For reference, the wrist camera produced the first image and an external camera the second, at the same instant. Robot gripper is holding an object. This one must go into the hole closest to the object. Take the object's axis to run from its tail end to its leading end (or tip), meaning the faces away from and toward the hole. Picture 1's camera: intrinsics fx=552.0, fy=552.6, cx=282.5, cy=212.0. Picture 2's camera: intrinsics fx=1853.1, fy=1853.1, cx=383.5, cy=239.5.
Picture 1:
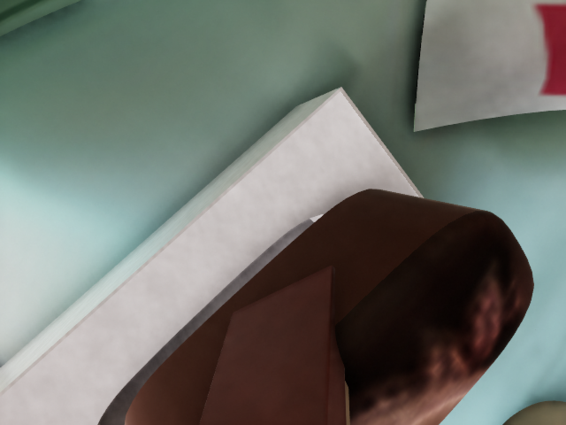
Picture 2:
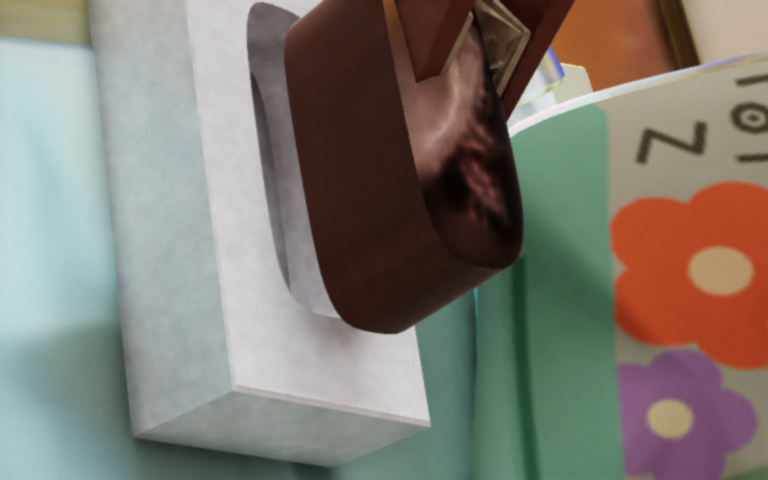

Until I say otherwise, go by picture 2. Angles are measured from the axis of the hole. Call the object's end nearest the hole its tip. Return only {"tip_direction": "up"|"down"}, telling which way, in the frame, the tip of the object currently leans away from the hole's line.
{"tip_direction": "down"}
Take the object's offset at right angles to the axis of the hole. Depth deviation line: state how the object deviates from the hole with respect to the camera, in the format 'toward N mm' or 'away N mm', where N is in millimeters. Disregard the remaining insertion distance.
toward 3.4 mm
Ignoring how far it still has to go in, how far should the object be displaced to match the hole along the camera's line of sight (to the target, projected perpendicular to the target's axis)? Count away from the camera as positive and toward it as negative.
+3.4 mm
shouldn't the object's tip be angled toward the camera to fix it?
yes
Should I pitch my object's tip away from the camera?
No.
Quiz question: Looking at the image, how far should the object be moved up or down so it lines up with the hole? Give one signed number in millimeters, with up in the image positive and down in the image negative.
+8.7 mm
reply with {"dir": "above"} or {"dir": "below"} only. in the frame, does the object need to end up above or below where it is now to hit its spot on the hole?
{"dir": "above"}
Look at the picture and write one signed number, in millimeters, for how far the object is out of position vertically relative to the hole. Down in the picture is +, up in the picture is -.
+8.7 mm
